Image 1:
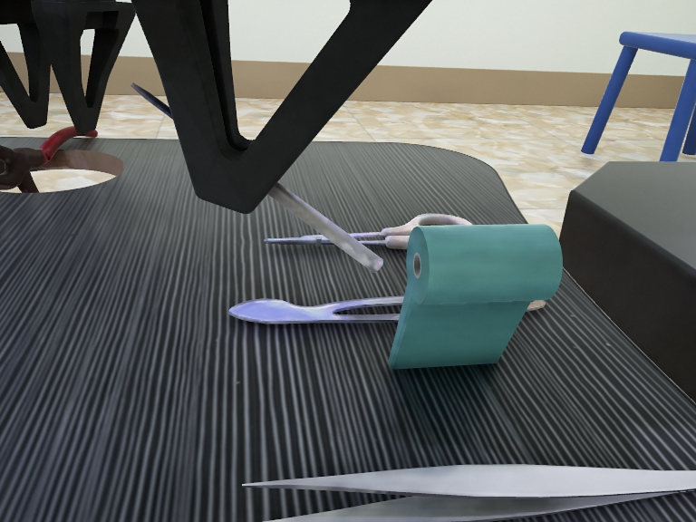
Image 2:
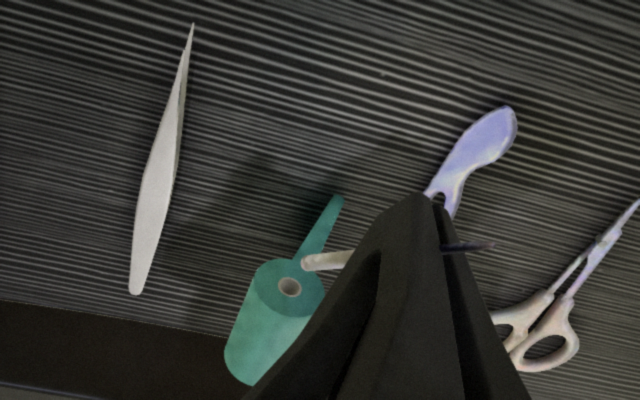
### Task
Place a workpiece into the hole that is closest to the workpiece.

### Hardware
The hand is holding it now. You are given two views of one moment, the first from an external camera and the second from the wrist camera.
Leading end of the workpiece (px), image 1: [379, 267]
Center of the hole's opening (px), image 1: [417, 265]
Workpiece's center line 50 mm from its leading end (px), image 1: [216, 146]
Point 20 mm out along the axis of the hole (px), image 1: [339, 267]
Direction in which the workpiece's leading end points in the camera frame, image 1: [0.79, 0.58, 0.21]
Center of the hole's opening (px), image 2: [289, 286]
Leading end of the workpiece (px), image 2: [307, 263]
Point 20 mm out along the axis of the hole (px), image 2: [312, 238]
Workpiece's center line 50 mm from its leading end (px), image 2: [414, 252]
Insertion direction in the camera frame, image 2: [-0.31, 0.69, 0.65]
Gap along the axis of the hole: 9 mm
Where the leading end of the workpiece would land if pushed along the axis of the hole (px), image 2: [296, 285]
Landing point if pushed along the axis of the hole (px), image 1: [414, 266]

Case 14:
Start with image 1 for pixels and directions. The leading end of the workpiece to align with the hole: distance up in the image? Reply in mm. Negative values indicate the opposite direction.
0

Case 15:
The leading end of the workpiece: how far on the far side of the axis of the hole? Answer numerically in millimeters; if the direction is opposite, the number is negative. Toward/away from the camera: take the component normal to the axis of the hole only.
+2

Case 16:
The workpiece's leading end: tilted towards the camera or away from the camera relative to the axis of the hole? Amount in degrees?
Away, 5.2 degrees

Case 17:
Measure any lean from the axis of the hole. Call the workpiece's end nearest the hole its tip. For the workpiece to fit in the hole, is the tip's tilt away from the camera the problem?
Yes
